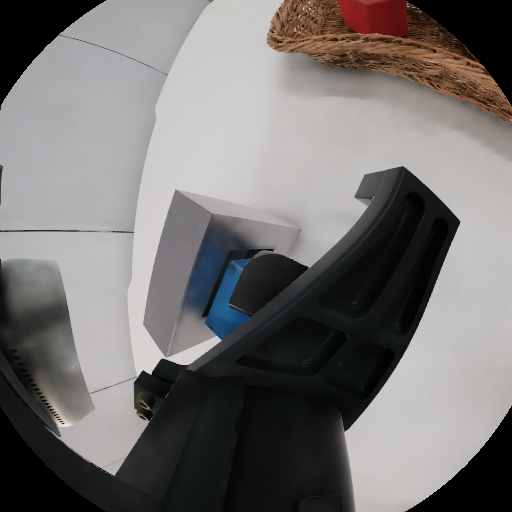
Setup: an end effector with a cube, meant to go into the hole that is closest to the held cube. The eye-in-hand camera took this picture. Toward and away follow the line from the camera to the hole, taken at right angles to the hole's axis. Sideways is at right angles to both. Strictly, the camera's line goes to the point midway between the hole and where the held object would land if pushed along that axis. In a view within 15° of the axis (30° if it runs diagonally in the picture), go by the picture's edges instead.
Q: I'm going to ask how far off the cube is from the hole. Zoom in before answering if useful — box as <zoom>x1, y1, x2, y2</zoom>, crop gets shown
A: <zoom>140, 230, 290, 380</zoom>
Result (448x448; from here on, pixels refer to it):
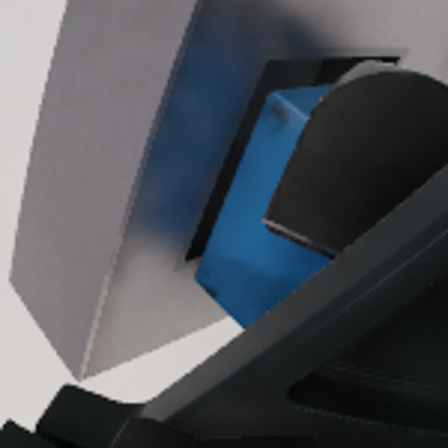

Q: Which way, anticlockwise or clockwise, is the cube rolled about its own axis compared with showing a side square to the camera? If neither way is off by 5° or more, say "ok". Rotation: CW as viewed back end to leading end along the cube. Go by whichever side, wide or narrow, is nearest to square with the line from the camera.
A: Anticlockwise

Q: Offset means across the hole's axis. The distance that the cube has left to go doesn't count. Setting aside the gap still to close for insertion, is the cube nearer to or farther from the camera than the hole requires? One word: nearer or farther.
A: farther
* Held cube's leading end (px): (300, 172)
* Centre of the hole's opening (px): (299, 153)
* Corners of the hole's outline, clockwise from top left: (266, 59), (401, 55), (320, 213), (183, 262)
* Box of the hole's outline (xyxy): [183, 55, 401, 262]
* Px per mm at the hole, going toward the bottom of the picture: 4.4
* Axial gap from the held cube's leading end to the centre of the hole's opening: 1.5 mm
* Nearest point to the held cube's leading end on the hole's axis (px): (303, 157)
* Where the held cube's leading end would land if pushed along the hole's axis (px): (295, 169)
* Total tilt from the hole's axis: 1°
